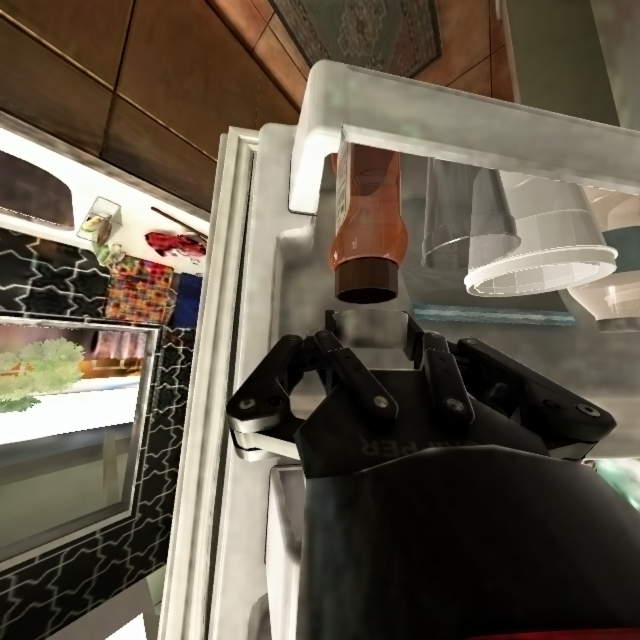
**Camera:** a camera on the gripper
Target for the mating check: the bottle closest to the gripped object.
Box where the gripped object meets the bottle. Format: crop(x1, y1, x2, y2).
crop(290, 260, 420, 390)
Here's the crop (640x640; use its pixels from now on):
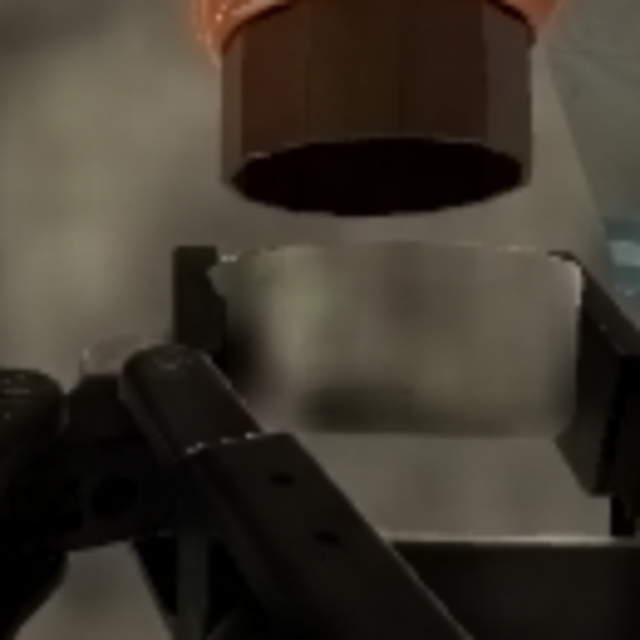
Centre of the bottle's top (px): (372, 182)
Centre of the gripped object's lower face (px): (386, 274)
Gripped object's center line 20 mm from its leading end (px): (386, 407)
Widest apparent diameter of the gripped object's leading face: 372 px
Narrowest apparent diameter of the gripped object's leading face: 60 px
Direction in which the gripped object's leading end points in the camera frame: [0.04, -0.99, 0.14]
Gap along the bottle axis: 15.1 mm
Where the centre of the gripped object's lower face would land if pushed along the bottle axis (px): (386, 178)
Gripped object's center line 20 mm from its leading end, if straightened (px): (387, 407)

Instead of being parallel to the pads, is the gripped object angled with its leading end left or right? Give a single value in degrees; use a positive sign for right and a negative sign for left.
1

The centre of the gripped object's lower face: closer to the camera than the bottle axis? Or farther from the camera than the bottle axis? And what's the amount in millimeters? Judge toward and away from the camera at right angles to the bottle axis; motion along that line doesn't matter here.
Hard to tell from this view: somewhere between 8.0 mm closer and 5.0 mm farther. I'd look again from closer, or from another side.

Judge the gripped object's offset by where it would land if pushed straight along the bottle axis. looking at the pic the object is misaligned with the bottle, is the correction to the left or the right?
to the left

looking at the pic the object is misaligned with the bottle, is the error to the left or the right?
to the right

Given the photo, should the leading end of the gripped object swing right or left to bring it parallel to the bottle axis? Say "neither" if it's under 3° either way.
neither
